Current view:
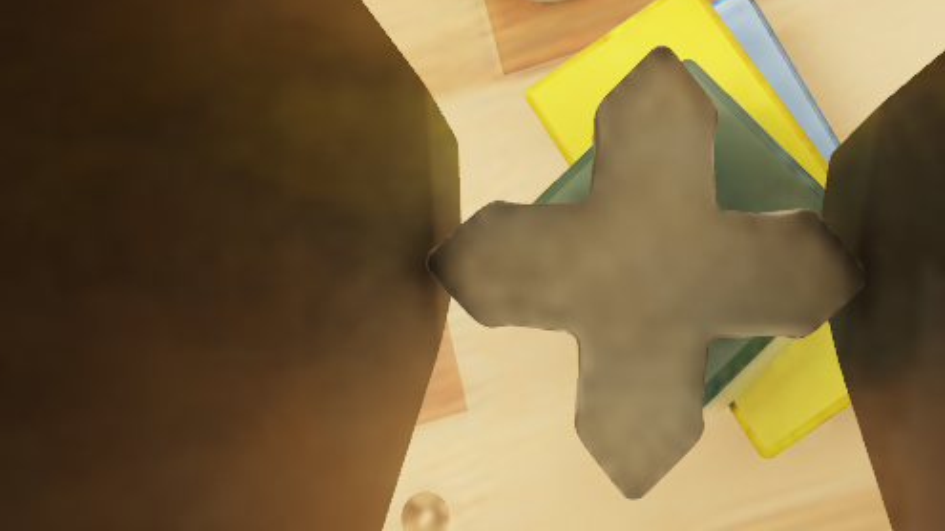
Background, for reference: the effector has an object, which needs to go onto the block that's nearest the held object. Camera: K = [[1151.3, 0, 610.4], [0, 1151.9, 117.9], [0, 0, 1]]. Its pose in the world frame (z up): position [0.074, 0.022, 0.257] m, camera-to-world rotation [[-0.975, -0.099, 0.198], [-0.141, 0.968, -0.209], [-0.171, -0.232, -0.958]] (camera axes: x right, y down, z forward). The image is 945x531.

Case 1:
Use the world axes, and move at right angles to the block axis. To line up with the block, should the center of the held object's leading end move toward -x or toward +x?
-x

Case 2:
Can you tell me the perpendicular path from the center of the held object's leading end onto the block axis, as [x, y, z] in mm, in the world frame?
[-2.5, -4.4, 0.0]

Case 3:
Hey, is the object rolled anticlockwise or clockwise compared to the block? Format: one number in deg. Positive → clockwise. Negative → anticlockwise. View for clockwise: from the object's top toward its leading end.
1

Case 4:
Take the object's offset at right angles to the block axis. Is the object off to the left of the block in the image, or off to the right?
It's off to the left.

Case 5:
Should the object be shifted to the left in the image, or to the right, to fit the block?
It should be shifted to the right.

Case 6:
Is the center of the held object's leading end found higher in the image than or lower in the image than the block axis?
lower

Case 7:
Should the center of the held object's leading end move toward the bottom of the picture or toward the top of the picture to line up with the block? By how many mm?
up, 4.0 mm

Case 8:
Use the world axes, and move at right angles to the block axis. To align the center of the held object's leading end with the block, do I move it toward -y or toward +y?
-y

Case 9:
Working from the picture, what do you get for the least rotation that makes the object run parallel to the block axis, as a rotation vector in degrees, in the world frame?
[6, 12, 0]

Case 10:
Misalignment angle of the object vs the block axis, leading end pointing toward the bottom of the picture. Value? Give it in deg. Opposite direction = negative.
-8

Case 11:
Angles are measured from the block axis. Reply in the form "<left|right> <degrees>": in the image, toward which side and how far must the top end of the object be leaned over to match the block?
left 11

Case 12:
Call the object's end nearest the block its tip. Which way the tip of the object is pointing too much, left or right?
It points too much to the left.
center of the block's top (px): (680, 235)
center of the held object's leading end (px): (634, 260)
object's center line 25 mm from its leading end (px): (647, 268)
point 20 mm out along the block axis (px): (655, 206)
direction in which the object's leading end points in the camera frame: [-0.02, 0.10, 0.99]
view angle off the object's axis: 3°

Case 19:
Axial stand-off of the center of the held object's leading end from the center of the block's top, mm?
Hard to tell when looking along the axis: about 10 to 24 mm. A side view would help.
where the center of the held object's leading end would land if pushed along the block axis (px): (652, 273)
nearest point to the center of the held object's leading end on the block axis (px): (665, 218)
